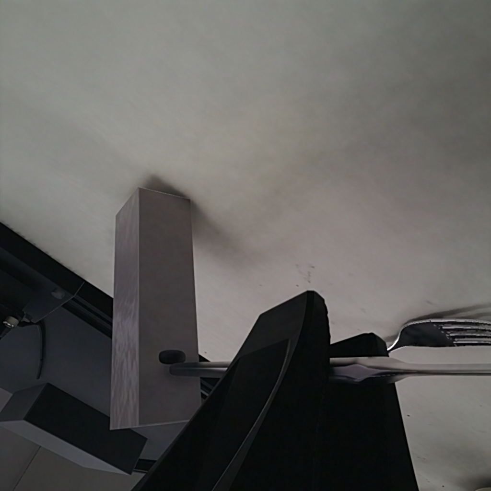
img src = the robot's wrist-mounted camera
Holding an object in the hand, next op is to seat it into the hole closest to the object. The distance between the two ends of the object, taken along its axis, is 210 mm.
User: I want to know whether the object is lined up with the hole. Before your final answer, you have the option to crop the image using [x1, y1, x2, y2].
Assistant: [130, 340, 230, 440]
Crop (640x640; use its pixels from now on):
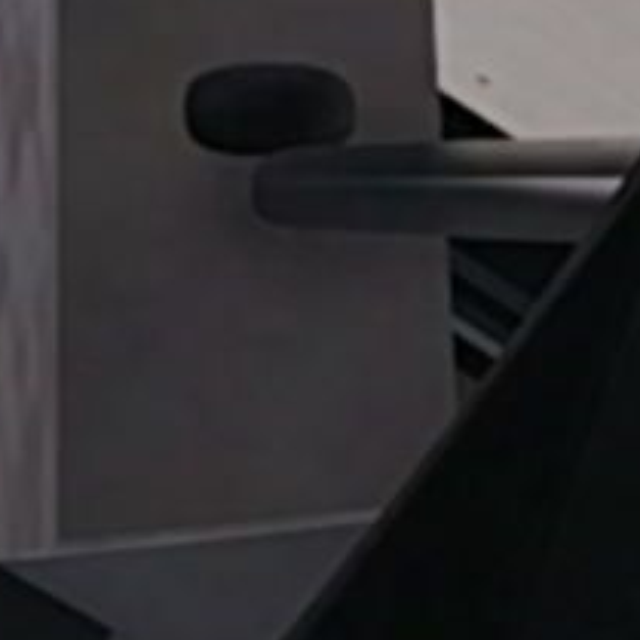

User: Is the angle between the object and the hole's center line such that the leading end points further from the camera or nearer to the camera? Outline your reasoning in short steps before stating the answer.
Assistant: Leading end at [314, 186]
30 mm back along its center line: [497, 184]
If it were straight, that would be at [556, 105]
The difference has a component of 75.6 px nearer to the camera
At about 15.71 px/mm, that's 75.6 / 15.71 = 4.8 mm
Its back end leans asin(4.8 / 30) = 9° that way, so its leading end points further from the camera
Answer: further

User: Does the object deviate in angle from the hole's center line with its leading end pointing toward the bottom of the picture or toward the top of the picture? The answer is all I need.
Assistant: up

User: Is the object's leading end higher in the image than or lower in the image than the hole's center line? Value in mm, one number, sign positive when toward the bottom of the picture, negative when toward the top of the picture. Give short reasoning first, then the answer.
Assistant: Leading end at [314, 186], hole at [271, 109]
Gap along the axis ≈ 4.0 mm
Pushed straight in, it lands at [286, 196]
Its miss has a component of 86.6 px toward the bottom of the picture
Scale that way ≈ 15.63 px/mm
Offset = 86.6 / 15.63 = 5.5 mm
Answer: 5.5

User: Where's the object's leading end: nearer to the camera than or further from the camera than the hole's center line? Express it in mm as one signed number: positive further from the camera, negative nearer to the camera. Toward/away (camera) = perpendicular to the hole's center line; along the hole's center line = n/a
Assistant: -0.8

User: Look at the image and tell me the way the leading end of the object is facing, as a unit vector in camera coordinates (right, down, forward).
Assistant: [-0.47, 0.26, 0.84]

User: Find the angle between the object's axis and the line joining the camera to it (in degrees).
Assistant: 19

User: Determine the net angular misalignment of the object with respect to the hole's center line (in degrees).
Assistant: 11
